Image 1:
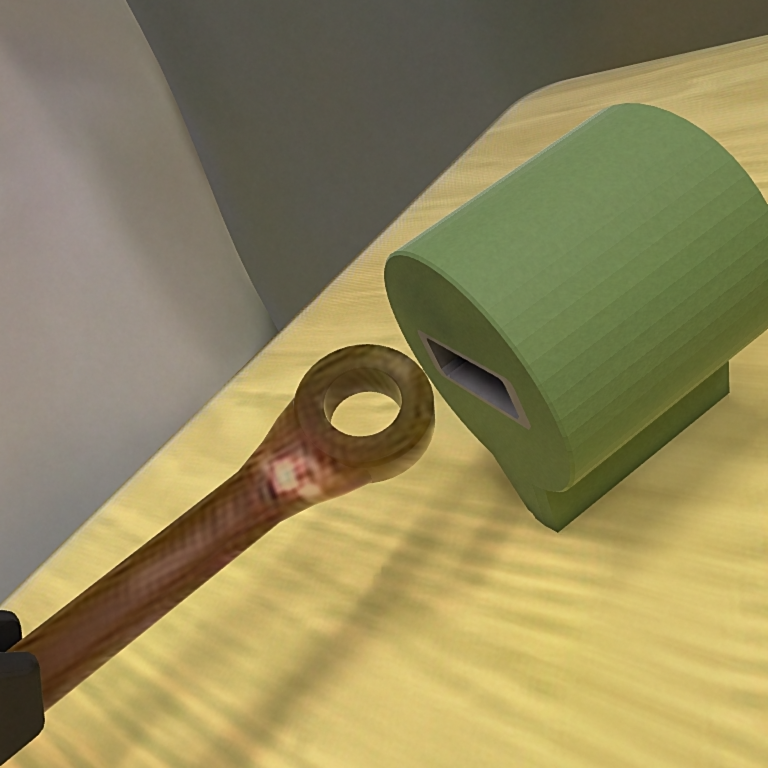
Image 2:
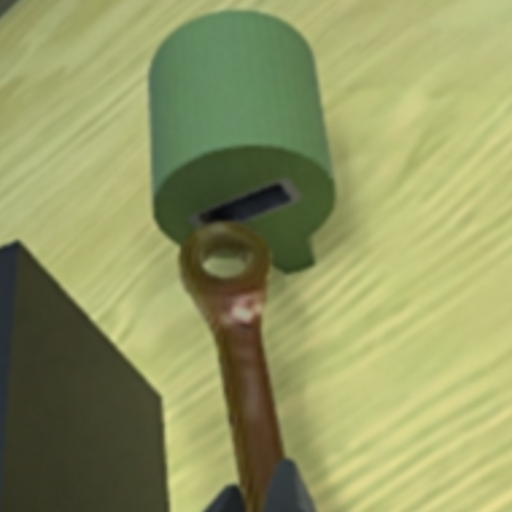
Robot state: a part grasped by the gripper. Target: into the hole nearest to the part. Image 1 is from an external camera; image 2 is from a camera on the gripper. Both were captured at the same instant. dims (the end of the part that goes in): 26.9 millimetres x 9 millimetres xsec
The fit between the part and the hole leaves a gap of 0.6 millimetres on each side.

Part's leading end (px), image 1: (416, 371)
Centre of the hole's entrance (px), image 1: (470, 376)
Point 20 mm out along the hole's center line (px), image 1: (387, 437)
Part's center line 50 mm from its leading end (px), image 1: (209, 534)
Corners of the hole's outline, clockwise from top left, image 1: (424, 336), (502, 379), (521, 422), (443, 373)
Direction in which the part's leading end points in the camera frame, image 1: [0.75, -0.59, 0.29]
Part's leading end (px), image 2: (218, 229)
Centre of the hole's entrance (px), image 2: (244, 208)
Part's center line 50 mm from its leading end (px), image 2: (244, 372)
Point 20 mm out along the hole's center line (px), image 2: (249, 263)
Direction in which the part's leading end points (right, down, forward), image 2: [-0.15, -0.86, 0.49]
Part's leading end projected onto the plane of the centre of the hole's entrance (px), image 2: (216, 211)
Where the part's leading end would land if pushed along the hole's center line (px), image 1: (443, 352)
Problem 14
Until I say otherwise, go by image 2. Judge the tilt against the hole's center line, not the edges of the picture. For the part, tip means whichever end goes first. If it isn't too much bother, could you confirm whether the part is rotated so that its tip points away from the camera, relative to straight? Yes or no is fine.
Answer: Yes
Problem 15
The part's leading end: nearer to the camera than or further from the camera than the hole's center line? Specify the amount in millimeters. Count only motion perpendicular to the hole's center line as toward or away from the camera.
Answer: Further, 0.5 mm
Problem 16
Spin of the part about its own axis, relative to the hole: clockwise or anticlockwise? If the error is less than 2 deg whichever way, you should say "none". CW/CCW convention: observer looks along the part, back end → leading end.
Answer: Clockwise
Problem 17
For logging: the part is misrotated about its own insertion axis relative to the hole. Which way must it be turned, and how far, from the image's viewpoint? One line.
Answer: counterclockwise 31 degrees
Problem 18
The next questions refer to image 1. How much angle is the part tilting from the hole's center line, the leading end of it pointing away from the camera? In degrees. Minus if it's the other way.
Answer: 5
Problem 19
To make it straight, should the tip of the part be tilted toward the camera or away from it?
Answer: The tip should be tilted 5° toward the camera.
